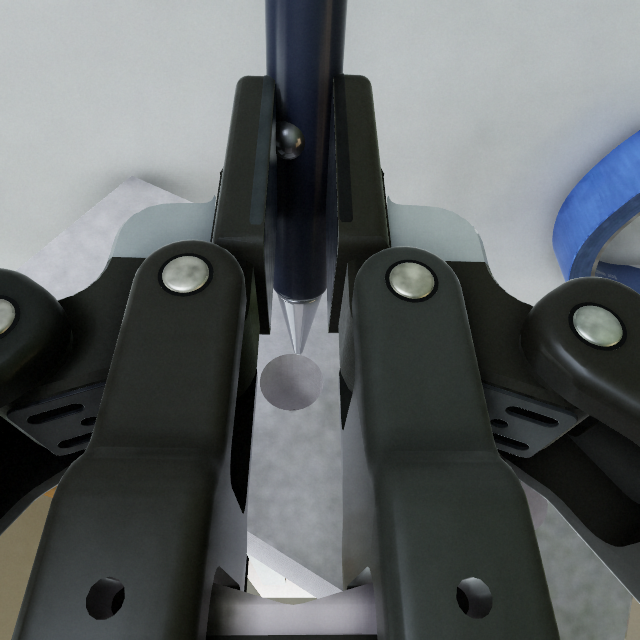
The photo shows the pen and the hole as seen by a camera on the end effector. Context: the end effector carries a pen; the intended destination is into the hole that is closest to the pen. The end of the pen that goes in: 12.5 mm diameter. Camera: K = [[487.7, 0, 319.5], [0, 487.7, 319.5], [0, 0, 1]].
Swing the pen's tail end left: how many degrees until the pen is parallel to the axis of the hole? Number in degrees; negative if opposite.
1

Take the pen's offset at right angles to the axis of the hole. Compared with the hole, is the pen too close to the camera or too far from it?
Too close

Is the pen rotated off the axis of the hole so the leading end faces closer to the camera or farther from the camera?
Closer

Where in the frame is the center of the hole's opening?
(291, 381)

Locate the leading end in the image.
(298, 352)

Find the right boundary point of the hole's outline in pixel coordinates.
(323, 380)

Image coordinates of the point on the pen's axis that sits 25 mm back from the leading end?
(300, 266)

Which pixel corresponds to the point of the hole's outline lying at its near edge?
(292, 410)

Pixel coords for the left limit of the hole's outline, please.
(259, 381)

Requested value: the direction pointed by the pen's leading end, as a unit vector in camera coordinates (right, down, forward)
[-0.04, 0.77, 0.63]

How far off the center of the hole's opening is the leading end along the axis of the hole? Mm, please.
23.0 mm

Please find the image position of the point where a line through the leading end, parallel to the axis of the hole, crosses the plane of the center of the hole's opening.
(298, 394)

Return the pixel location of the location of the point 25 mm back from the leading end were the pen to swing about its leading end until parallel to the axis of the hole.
(298, 288)

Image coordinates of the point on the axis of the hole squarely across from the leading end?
(290, 338)
